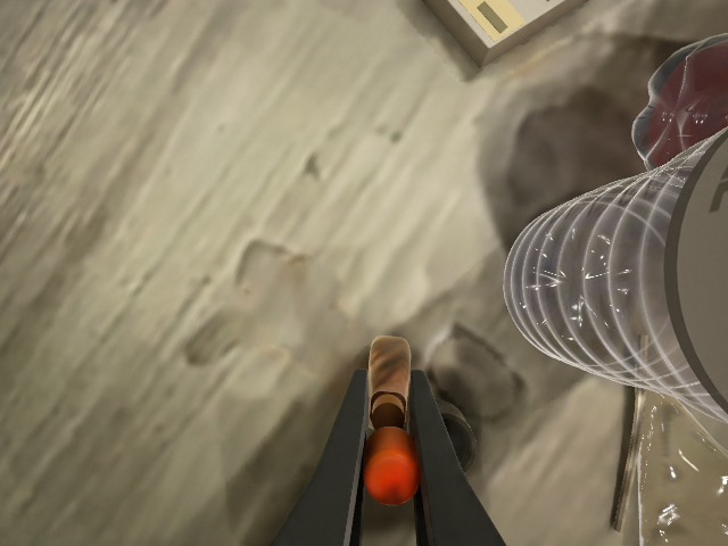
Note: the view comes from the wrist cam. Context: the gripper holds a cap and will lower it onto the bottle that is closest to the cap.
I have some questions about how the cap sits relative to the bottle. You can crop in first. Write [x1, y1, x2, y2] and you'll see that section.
[340, 370, 480, 510]
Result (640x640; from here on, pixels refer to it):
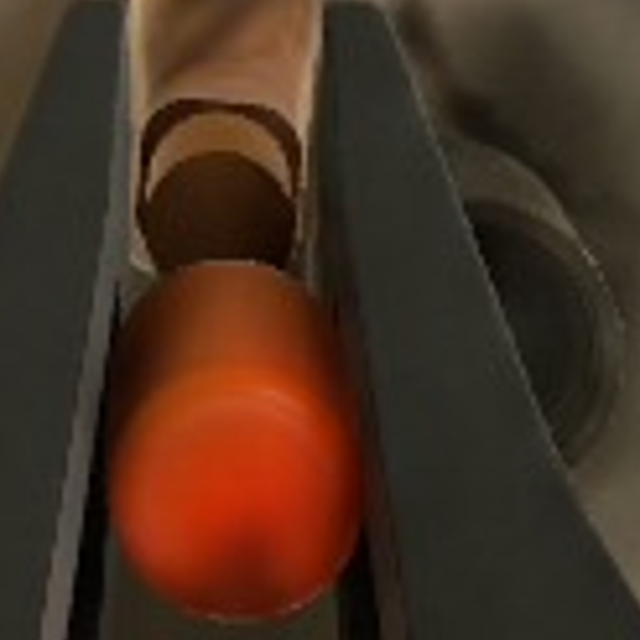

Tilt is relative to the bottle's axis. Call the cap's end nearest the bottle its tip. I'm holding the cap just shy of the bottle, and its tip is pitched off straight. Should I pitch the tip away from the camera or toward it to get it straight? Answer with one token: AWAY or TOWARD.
AWAY

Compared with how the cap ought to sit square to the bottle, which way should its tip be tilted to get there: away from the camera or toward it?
Away from the camera

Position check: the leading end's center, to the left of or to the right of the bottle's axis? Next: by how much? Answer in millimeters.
0 mm

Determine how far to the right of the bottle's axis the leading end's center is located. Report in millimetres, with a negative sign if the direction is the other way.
0

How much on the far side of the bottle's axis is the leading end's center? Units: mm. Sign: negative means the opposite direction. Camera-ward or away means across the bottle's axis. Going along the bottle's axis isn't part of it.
+2

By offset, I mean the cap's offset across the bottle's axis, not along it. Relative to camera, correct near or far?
Near
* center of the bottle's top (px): (219, 227)
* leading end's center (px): (228, 370)
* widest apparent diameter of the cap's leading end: 243 px
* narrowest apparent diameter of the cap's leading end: 237 px
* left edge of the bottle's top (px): (142, 227)
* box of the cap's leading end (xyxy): [108, 251, 349, 489]
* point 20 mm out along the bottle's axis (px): (220, 352)
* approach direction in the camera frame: [0.06, 0.04, 1.00]
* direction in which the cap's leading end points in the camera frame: [0.04, -0.02, 1.00]
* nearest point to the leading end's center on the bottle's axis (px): (220, 324)
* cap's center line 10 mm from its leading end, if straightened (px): (230, 452)
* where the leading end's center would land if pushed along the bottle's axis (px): (226, 267)
